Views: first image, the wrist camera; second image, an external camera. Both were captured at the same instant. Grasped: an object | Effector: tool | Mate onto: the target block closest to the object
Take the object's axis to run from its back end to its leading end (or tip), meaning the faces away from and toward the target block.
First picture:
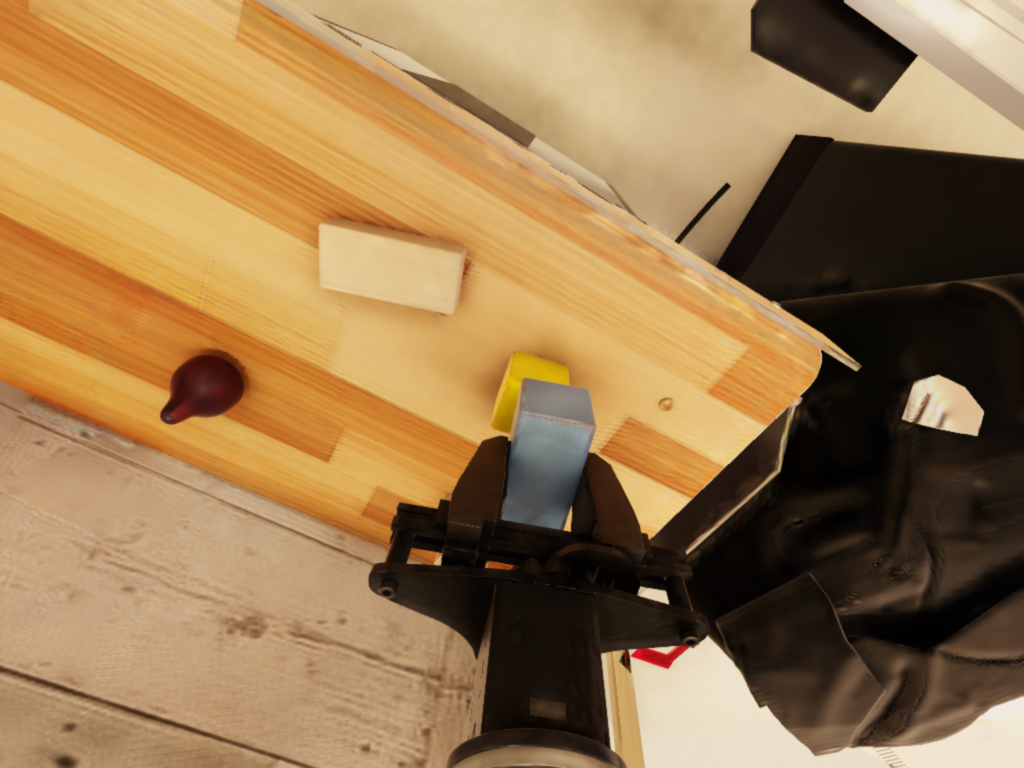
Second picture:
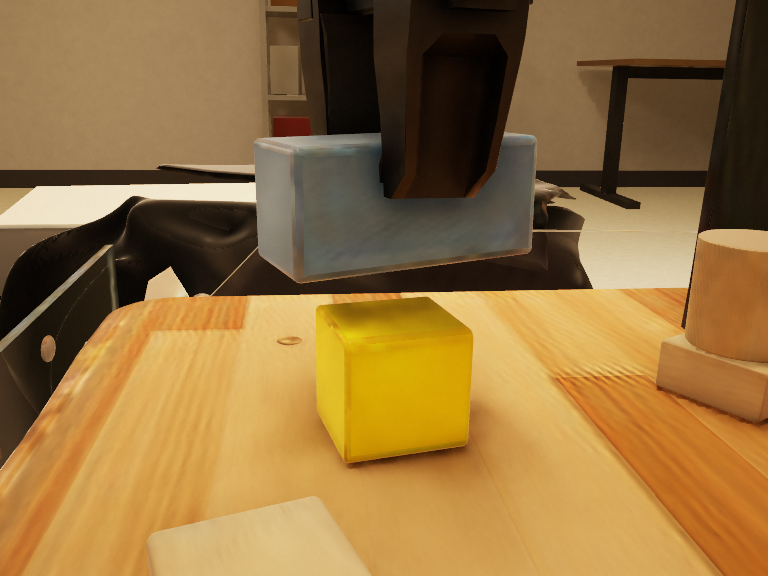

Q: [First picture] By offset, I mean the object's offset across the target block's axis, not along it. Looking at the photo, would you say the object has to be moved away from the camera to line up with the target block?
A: No

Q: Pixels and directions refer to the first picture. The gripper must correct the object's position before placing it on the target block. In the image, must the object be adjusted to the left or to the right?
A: To the left

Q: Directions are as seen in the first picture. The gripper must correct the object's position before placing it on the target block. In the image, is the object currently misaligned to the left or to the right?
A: To the right

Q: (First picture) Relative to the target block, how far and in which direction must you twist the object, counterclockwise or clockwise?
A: Twist it 8° clockwise.

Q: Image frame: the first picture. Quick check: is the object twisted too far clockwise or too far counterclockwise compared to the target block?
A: counterclockwise
